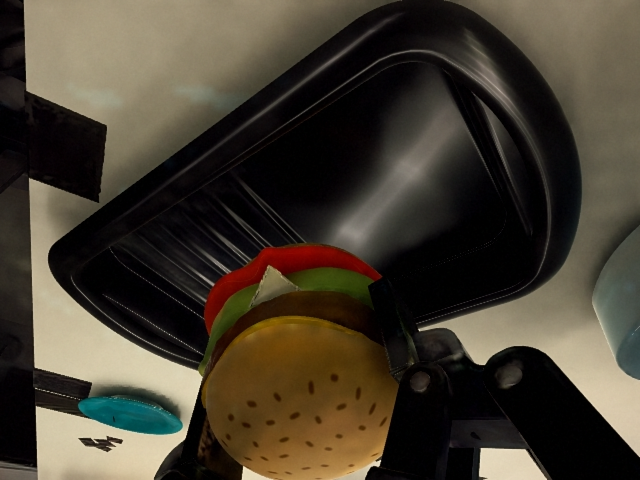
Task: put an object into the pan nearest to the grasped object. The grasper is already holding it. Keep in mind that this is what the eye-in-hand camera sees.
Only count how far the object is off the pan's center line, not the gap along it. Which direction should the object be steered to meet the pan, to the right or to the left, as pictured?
It should be steered to the left.

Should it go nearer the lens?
No

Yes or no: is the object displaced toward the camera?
Yes

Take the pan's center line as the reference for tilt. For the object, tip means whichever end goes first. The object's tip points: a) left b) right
a

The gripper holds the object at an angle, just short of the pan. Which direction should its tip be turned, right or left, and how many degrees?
Right, 5 degrees

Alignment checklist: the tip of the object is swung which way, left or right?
left

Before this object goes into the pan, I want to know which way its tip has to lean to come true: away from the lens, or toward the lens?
Toward the lens

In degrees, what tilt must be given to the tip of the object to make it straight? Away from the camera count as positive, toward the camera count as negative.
-11°
